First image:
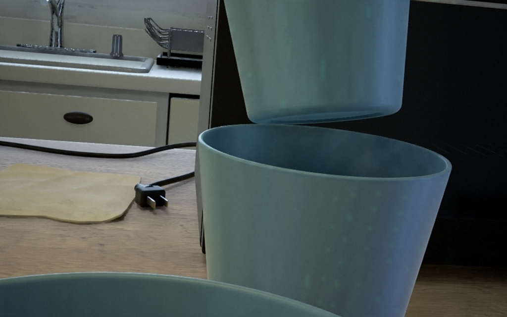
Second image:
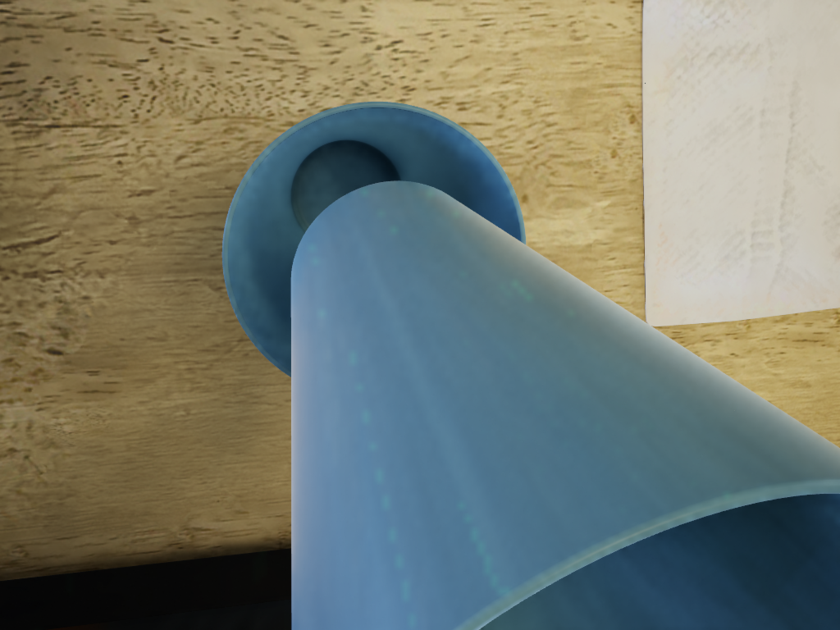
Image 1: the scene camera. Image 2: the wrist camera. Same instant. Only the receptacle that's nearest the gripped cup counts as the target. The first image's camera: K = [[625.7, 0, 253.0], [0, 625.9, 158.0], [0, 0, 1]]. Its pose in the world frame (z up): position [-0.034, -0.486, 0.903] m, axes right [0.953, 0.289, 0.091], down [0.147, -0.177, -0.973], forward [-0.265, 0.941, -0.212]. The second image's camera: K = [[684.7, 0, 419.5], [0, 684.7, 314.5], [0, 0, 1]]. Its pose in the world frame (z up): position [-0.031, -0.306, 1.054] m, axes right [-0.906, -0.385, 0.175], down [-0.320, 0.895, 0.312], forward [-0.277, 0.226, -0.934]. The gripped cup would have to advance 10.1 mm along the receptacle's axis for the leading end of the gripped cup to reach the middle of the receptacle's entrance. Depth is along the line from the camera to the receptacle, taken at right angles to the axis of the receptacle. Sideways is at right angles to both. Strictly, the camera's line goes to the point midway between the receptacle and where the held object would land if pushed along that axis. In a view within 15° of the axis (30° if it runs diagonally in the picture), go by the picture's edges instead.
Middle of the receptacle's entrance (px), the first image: [322, 146]
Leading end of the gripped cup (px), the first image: [324, 118]
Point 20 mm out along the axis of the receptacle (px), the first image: [329, 90]
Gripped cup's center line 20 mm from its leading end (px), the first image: [320, 61]
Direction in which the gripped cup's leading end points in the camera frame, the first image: [0.06, 1.00, -0.01]
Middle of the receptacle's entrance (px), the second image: [380, 261]
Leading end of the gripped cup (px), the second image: [387, 269]
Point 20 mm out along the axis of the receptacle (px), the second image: [389, 279]
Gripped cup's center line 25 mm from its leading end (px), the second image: [413, 317]
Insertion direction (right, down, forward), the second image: [-0.18, -0.31, 0.93]
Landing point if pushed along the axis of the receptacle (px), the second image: [382, 261]
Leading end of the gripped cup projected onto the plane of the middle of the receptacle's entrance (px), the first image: [320, 146]
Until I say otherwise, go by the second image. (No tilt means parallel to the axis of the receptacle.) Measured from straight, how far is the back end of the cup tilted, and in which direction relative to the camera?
16°, away from the camera
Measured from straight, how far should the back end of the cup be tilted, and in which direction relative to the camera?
16°, toward the camera
